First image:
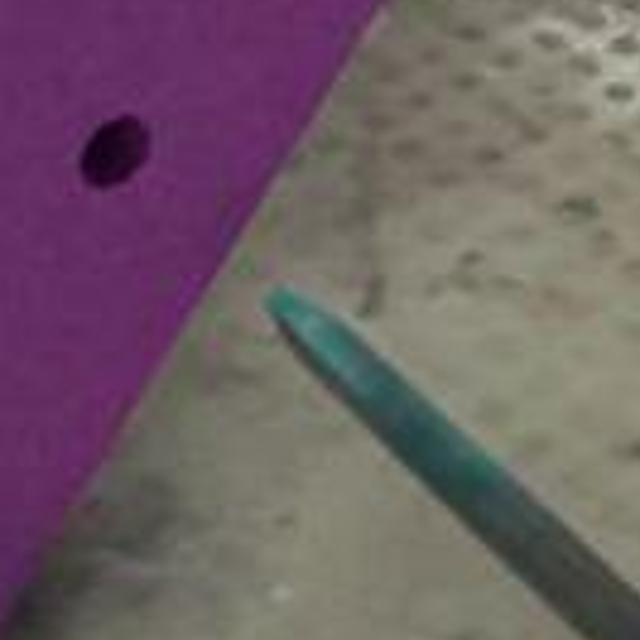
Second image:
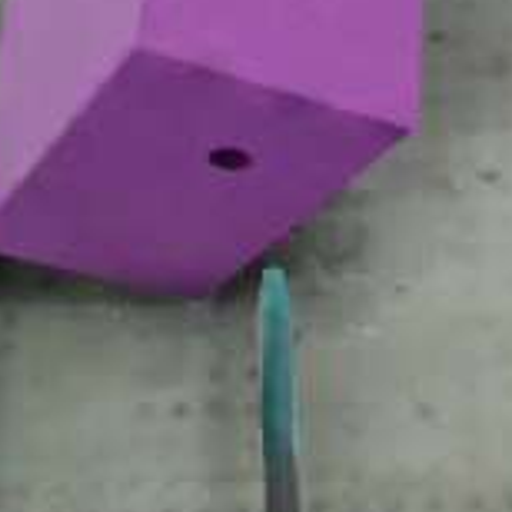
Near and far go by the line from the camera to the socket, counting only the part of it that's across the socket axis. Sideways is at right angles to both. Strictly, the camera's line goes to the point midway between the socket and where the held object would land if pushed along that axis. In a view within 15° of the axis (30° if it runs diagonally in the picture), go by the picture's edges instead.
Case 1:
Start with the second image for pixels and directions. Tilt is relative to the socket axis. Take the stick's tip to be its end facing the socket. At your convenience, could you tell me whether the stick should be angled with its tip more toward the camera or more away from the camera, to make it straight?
Away
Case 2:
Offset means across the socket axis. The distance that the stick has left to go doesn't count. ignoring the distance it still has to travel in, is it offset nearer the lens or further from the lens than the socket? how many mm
further from the lens, 4.6 mm
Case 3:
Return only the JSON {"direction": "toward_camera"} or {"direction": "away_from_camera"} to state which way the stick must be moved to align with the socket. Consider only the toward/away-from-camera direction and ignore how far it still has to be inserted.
{"direction": "toward_camera"}
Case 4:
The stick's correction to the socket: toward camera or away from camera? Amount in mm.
Toward camera, 4.6 mm.
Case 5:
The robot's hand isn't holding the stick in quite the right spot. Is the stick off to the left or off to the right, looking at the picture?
It's off to the right.
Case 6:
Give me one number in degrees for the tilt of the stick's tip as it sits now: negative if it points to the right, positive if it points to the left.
+7°
